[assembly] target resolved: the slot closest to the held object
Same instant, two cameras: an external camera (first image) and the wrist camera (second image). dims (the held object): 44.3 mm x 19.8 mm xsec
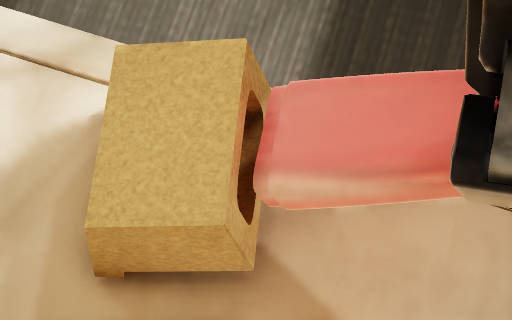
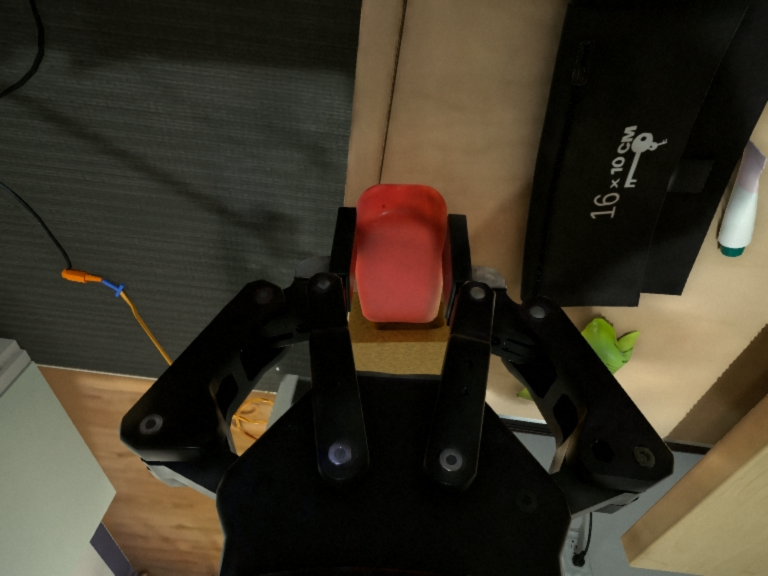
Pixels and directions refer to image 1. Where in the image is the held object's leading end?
(272, 146)

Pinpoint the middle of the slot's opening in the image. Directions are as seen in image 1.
(250, 156)

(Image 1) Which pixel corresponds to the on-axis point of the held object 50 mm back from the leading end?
(405, 137)

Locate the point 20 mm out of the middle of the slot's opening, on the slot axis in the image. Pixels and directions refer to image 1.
(306, 155)

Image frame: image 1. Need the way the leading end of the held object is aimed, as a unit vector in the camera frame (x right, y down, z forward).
[-0.88, 0.06, 0.48]

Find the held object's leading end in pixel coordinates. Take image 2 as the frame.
(400, 308)

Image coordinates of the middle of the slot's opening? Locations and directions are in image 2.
(407, 314)

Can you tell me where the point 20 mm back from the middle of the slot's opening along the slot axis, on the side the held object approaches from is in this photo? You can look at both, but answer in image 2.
(405, 296)

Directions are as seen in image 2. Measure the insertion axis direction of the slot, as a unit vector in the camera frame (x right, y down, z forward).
[0.10, 0.57, 0.81]

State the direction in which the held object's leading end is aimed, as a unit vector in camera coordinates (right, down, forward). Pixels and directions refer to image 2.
[0.03, 0.39, 0.92]

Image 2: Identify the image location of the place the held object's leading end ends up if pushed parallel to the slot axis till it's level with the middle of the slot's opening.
(401, 315)

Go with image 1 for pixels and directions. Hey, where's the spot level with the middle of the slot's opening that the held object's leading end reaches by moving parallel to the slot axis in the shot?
(251, 146)

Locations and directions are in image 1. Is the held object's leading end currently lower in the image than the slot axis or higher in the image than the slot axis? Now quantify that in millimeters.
Higher, 3.5 mm

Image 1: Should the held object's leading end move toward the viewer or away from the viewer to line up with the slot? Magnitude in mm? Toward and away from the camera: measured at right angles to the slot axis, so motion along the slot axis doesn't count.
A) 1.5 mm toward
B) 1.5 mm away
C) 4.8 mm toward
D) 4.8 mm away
A

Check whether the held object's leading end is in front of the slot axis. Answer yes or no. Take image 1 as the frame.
No

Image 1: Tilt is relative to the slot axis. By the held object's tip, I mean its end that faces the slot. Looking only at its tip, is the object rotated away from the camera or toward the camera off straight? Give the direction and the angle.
Away from the camera, 13°

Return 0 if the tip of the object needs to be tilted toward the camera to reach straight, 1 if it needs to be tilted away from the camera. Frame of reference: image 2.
0

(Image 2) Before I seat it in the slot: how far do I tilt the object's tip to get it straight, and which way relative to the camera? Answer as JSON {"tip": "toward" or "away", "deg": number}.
{"tip": "toward", "deg": 13}
